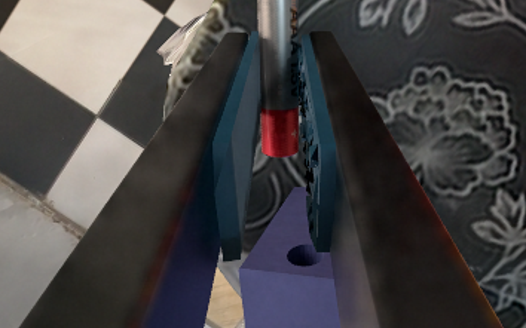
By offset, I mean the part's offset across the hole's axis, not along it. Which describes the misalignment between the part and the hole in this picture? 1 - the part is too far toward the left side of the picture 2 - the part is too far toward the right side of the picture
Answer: 1
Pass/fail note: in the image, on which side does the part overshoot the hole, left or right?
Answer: Left
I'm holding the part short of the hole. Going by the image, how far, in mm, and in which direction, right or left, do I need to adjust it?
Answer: 4.4 mm, right
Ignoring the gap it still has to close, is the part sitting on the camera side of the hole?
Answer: Yes
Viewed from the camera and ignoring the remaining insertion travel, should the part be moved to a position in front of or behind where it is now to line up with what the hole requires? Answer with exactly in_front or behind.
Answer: behind
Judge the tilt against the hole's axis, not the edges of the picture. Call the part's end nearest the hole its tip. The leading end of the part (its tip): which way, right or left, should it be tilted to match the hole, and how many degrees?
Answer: Right, 5°
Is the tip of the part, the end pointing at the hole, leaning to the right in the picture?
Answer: No
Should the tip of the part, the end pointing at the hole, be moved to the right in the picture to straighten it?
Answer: Yes
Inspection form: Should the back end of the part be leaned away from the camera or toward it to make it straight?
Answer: The back end should be leaned 4° away from the camera.
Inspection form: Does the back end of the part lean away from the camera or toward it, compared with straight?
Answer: The back end leans 4° toward the camera.
